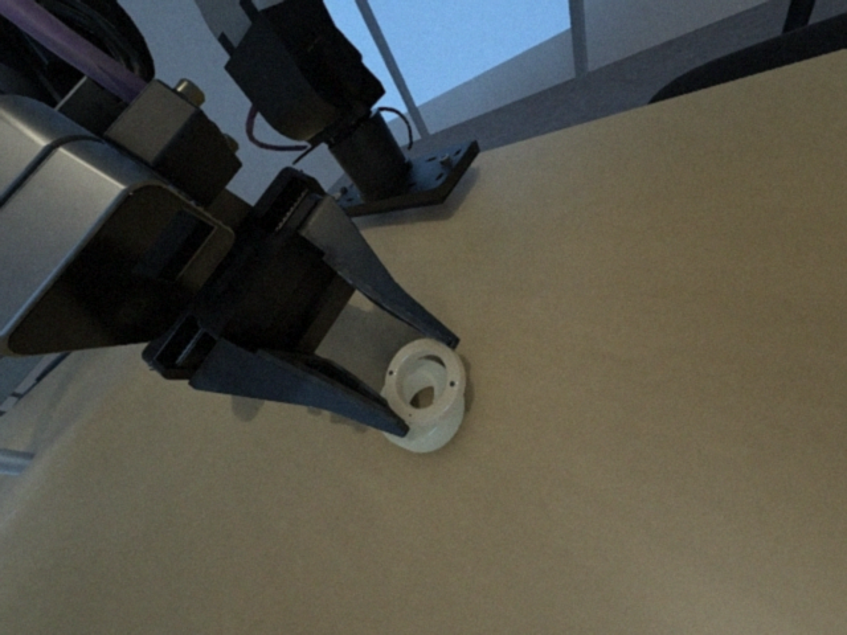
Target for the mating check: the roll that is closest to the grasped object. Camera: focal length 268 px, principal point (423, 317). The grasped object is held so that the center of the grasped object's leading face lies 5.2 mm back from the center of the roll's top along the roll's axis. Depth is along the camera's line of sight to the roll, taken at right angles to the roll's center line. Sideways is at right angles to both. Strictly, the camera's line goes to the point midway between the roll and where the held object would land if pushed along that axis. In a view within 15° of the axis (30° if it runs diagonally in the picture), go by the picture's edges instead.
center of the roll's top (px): (411, 397)
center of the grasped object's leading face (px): (427, 381)
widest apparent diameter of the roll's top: 90 px
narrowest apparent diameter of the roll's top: 69 px
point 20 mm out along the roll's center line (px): (387, 380)
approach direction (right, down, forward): [0.49, 0.57, 0.66]
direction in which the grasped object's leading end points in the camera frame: [0.46, 0.41, 0.79]
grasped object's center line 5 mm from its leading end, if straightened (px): (422, 377)
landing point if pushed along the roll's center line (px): (432, 386)
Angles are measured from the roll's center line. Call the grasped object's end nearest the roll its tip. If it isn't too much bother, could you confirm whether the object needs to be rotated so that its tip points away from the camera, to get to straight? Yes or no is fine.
No
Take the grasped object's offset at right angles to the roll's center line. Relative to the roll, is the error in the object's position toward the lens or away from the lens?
Toward the lens
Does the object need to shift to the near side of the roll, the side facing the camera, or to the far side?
far
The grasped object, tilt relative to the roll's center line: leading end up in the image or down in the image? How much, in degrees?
8 degrees up
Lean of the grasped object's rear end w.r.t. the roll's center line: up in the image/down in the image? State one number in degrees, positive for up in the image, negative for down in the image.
-8
